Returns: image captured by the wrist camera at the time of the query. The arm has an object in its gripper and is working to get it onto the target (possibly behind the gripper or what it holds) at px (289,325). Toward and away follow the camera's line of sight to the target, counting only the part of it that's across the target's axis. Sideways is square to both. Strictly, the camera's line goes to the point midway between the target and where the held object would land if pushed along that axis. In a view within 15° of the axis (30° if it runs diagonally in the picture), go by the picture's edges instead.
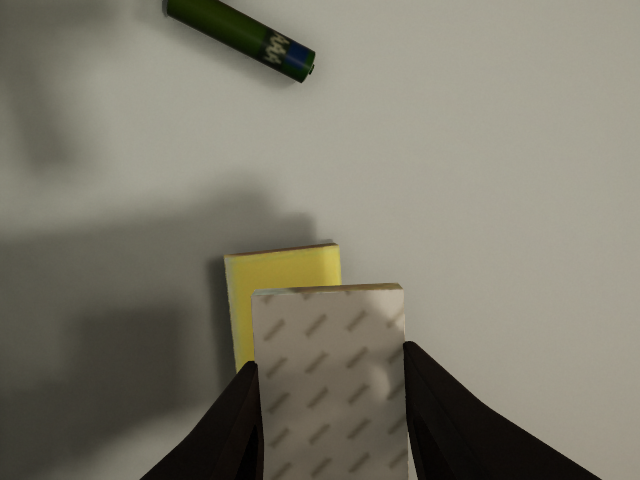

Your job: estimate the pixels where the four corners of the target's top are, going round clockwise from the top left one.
[223, 260], [339, 246], [348, 383], [239, 404]
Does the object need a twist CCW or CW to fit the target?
It needs a 1.8° twist CCW.
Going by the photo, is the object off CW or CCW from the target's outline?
It's off 1.8° CW.
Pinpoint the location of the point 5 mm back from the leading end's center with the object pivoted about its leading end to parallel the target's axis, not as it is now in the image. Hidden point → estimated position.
[336, 389]
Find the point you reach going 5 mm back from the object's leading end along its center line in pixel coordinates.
[331, 389]
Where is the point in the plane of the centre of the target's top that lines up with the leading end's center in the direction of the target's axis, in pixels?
[301, 331]
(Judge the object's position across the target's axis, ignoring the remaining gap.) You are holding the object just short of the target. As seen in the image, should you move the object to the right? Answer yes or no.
No
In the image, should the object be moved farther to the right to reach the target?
No
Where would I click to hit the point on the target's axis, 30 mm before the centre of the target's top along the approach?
[309, 361]
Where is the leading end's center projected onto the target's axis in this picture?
[315, 373]
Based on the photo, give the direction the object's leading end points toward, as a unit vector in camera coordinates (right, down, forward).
[0.00, -0.10, 0.99]
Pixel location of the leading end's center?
[330, 380]
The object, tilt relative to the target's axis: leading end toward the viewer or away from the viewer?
Away
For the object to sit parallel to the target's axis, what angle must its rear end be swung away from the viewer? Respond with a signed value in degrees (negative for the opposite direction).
8.9
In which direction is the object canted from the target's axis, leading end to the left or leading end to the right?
Right
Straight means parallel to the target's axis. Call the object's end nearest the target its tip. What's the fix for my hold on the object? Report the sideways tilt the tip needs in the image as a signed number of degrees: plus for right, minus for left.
-11.1°
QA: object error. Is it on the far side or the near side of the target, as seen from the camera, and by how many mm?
Far side, 4 mm
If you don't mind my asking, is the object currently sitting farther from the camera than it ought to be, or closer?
farther
